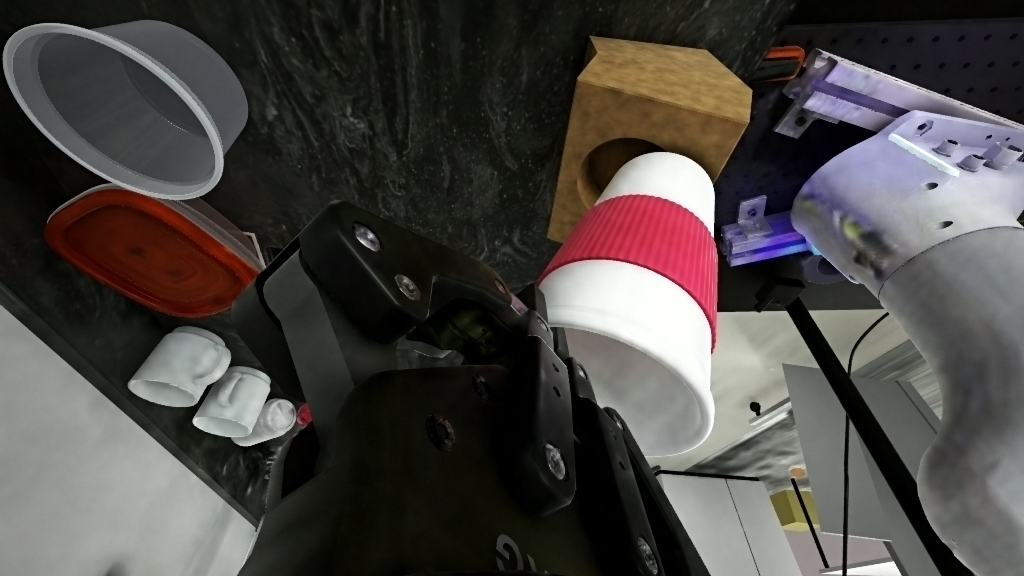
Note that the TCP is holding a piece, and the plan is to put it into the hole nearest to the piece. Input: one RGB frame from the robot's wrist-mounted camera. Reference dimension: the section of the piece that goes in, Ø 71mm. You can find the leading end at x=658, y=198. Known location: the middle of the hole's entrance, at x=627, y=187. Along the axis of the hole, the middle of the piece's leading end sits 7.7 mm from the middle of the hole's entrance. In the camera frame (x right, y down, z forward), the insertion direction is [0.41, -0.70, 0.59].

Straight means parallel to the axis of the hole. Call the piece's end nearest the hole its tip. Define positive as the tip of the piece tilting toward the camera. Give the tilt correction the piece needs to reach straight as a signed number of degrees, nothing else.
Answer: 3
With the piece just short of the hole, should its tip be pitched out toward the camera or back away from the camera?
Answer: Out toward the camera
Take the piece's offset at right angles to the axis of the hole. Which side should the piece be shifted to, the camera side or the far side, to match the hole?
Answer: The far side, 3.7 mm.
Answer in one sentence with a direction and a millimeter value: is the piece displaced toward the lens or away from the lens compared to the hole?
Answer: It is displaced 3.7 mm toward the lens.
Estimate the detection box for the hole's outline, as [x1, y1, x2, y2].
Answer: [577, 137, 683, 229]
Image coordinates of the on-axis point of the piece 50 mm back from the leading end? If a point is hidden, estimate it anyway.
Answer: x=643, y=242
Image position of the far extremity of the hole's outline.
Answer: x=614, y=226
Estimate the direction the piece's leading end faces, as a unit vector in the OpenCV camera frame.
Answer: [0.42, -0.66, 0.63]
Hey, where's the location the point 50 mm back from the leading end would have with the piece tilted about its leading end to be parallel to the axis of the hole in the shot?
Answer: x=643, y=245
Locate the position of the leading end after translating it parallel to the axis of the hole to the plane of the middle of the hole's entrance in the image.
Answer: x=660, y=192
